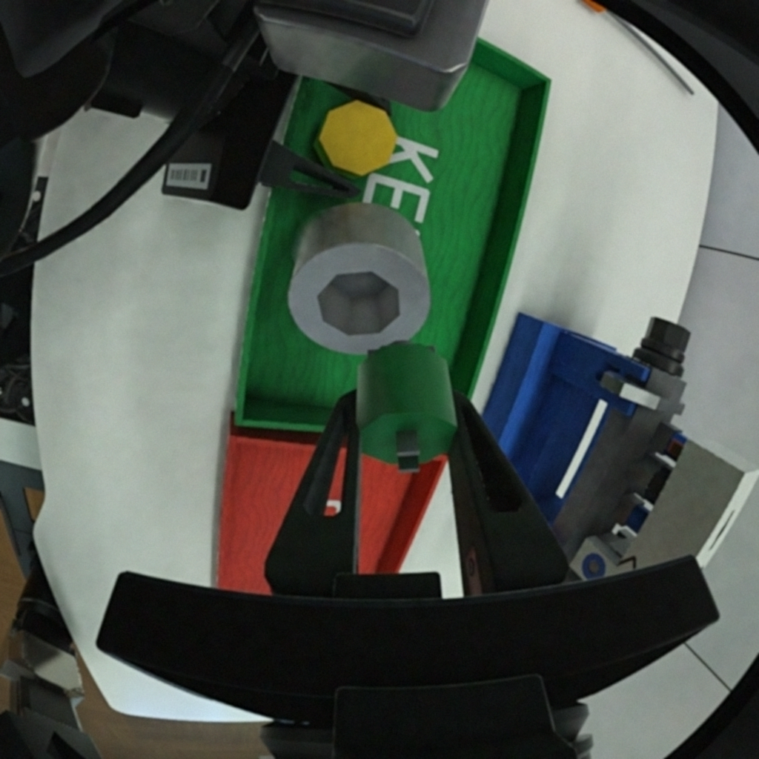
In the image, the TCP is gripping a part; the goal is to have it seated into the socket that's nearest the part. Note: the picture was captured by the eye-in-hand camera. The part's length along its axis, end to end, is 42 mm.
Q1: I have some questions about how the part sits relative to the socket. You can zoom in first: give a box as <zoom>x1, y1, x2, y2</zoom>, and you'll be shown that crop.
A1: <zoom>210, 140, 540, 470</zoom>
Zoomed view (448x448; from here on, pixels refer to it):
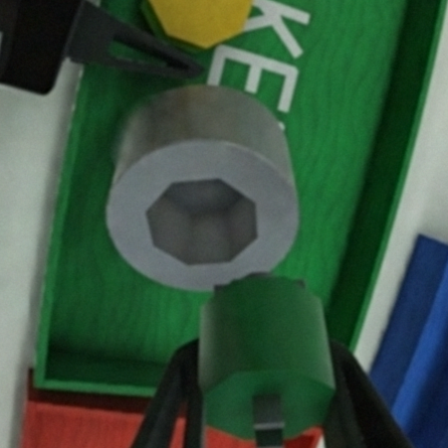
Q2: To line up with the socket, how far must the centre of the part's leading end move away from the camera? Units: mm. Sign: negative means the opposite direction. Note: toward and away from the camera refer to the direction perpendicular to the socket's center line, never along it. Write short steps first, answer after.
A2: Leading end at [259, 289], socket at [202, 224]
Gap along the axis ≈ 22.3 mm
Pushed straight in, it lands at [255, 232]
Its miss has a component of 8.8 px away from the camera
Scale that way ≈ 2.74 px/mm
Offset = 8.8 / 2.74 = 3.2 mm
So: -3.2
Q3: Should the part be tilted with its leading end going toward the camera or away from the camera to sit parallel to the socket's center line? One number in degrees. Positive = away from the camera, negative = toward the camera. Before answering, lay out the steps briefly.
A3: Leading end at [259, 289]
30 mm back along its center line: [266, 388]
If it were straight, that would be at [266, 388]
The difference has a component of 0.3 px toward the camera
At about 2.53 px/mm, that's 0.3 / 2.53 = 0.1 mm
Its tail end leans asin(0.1 / 30) = 0° that way
So: 0
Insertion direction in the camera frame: [-0.01, -0.76, 0.65]
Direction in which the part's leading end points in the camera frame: [-0.01, -0.76, 0.65]
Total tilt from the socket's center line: 0°
